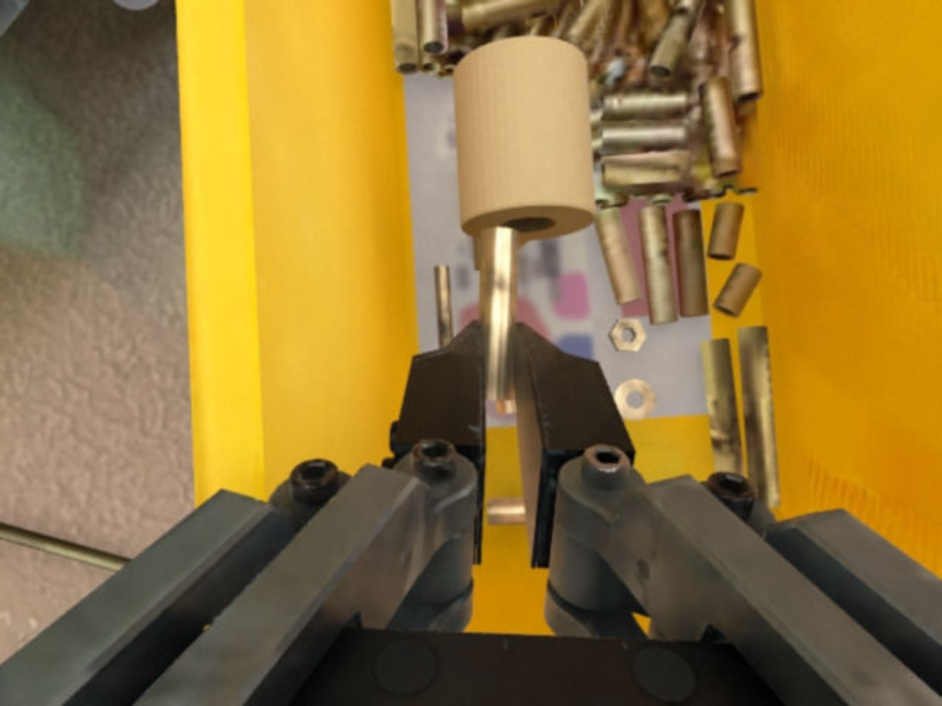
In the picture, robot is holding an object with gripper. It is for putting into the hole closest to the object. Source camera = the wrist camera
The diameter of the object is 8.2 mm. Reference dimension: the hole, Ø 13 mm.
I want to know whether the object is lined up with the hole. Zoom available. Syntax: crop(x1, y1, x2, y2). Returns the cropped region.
crop(380, 170, 580, 370)
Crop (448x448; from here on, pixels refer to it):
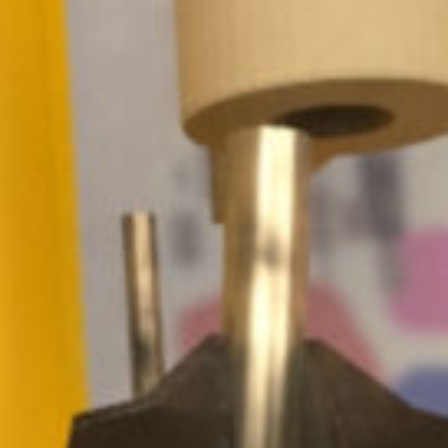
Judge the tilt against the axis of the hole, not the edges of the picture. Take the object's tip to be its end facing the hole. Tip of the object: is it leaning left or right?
Right.
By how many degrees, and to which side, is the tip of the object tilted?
5° to the right
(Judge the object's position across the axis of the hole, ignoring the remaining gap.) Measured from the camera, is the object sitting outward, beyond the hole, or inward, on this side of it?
Inward
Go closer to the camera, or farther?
Farther.
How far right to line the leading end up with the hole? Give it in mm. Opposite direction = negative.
6
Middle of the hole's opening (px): (331, 122)
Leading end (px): (269, 138)
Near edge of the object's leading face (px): (267, 126)
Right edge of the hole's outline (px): (396, 117)
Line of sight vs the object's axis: 75°
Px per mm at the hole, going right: 9.8
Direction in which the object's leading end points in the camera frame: [0.03, -1.00, 0.06]
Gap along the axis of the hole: 2 mm
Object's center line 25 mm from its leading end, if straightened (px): (282, 390)
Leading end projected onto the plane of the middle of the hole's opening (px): (268, 114)
